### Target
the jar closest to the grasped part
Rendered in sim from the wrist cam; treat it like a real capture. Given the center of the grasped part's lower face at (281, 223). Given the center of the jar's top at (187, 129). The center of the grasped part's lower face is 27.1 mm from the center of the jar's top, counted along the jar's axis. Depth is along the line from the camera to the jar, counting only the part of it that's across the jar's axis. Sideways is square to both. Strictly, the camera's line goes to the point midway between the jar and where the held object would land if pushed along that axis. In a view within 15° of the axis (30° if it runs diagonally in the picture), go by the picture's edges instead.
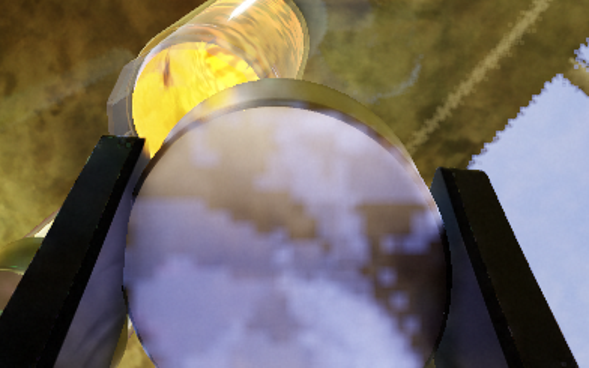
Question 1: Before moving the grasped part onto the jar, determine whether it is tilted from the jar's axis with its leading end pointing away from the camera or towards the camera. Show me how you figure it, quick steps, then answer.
If it were straight, the grasped part would be seen about 33° from end-on
It's seen about 24° from end-on
Its back end leans 33 - 24 = 9° towards the camera, so its leading end points away from the camera
Final answer: Away
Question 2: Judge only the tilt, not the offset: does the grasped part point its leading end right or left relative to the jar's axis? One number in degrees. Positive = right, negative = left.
-1
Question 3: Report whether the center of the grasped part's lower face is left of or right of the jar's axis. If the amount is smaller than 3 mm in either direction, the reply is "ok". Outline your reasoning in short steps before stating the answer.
Leading end at (281, 223), jar at (187, 129)
Gap along the axis ≈ 27.1 mm
Pushed straight on, it lands at (301, 151)
Its miss has a component of 109.3 px right
Scale that way ≈ 4.68 px/mm
Offset = 109.3 / 4.68 = 23.4 mm
Final answer: Right
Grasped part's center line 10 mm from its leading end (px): (277, 255)
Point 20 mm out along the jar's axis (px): (149, 171)
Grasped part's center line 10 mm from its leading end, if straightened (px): (270, 264)
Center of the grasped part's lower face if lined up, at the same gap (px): (132, 190)
